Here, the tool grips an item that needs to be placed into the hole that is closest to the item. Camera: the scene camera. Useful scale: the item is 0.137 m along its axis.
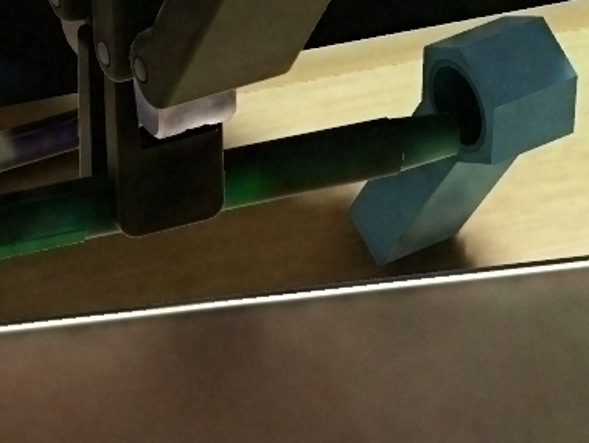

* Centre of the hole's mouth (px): (457, 106)
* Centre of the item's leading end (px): (451, 133)
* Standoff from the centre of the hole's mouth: 3.5 mm
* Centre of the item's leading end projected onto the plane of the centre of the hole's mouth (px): (465, 127)
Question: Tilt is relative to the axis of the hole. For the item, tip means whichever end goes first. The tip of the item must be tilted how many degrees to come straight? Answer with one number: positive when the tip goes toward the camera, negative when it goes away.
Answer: -4°
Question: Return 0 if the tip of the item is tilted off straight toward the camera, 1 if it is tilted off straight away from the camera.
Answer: 0
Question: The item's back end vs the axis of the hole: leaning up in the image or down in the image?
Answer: Up
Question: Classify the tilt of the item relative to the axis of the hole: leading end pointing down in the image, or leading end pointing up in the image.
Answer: Down
